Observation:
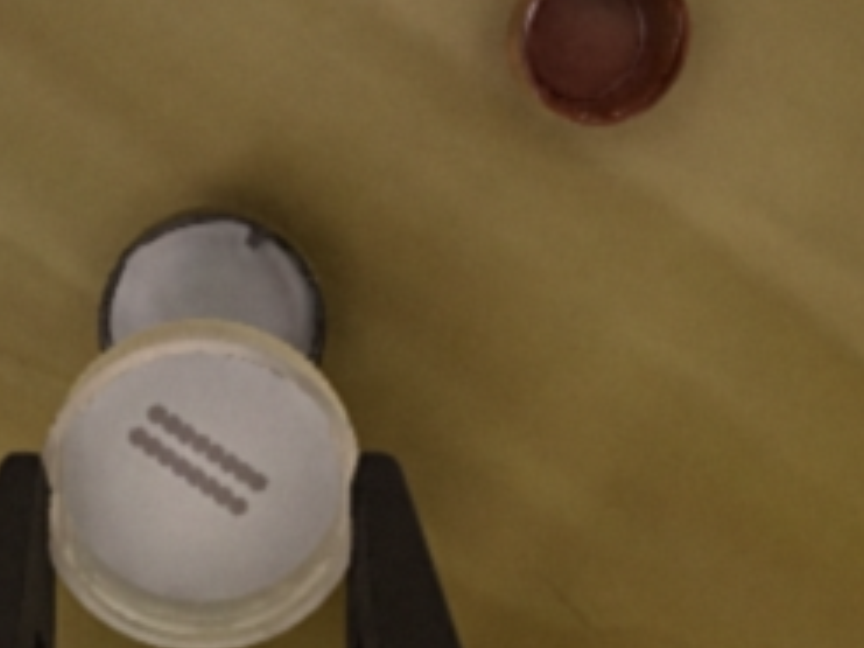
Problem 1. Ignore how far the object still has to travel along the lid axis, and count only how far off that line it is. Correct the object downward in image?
Yes

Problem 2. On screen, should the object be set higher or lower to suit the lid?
lower

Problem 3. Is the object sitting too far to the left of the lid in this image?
No
